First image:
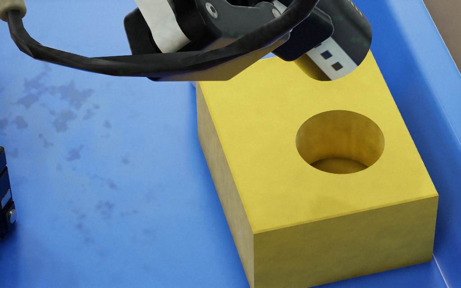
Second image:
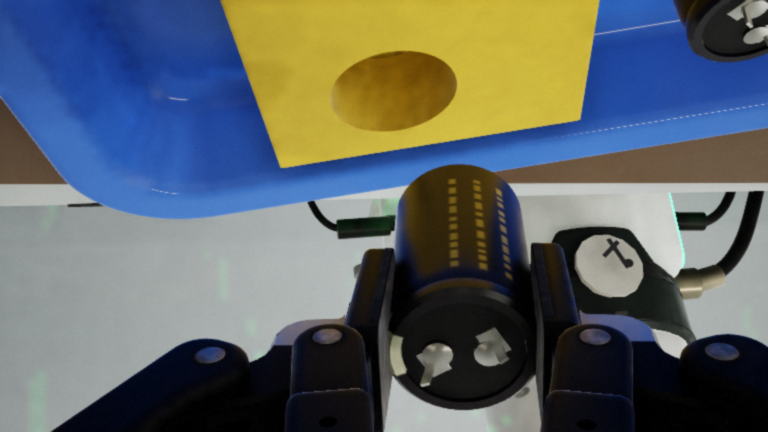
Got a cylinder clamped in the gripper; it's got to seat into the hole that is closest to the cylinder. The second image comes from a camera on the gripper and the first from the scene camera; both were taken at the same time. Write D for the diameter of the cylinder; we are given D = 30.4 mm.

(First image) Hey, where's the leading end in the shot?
x=335, y=45
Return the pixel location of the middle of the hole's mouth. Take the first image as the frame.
x=340, y=141
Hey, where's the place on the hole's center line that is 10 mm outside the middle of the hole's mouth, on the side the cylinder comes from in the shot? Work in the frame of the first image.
x=340, y=122
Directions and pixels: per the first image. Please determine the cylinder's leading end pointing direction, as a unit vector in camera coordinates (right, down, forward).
[0.47, 0.42, 0.78]
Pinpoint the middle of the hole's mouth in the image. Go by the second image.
x=393, y=93
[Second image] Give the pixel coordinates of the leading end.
x=458, y=218
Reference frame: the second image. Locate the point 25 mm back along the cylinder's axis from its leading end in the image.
x=460, y=276
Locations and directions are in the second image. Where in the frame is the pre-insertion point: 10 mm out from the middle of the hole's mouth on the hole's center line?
x=398, y=124
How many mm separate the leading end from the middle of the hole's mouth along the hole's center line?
40.4 mm
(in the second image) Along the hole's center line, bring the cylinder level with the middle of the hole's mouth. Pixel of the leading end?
x=432, y=87
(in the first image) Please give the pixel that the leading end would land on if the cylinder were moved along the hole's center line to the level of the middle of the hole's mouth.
x=332, y=122
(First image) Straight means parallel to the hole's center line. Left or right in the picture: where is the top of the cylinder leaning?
Left
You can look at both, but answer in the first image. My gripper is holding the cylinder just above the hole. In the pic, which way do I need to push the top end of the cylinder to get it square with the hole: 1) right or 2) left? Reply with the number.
1
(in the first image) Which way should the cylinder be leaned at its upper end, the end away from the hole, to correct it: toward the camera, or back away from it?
Back away from it
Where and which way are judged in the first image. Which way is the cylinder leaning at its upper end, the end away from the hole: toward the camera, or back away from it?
Toward the camera
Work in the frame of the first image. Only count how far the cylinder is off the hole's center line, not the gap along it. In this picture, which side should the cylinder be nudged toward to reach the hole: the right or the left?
It should be nudged toward the right.
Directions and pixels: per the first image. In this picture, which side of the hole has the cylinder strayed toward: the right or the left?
It has strayed toward the left.
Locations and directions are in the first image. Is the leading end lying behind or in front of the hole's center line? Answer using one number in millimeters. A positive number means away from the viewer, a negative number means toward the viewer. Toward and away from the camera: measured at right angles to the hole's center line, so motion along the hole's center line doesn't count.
9.9
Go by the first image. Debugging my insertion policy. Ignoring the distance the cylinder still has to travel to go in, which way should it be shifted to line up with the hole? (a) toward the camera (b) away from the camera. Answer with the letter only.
a
